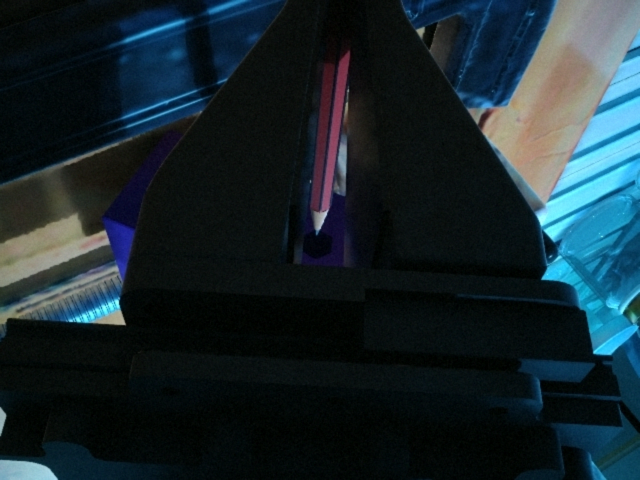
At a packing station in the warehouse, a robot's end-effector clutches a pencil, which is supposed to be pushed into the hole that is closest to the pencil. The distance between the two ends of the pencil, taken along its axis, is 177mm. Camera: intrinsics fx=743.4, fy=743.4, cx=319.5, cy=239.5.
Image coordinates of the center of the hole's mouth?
(316, 244)
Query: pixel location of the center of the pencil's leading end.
(316, 234)
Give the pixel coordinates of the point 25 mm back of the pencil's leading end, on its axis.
(320, 194)
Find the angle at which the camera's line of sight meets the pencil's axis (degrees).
28
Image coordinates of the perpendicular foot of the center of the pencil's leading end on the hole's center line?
(318, 232)
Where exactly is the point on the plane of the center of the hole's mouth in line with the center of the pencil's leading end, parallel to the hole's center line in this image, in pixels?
(315, 246)
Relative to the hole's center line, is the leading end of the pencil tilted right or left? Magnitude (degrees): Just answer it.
1° left
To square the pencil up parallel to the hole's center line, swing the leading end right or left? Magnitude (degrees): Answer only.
1° right
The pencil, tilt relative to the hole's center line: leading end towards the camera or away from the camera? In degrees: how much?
7° away
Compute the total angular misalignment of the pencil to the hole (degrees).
7
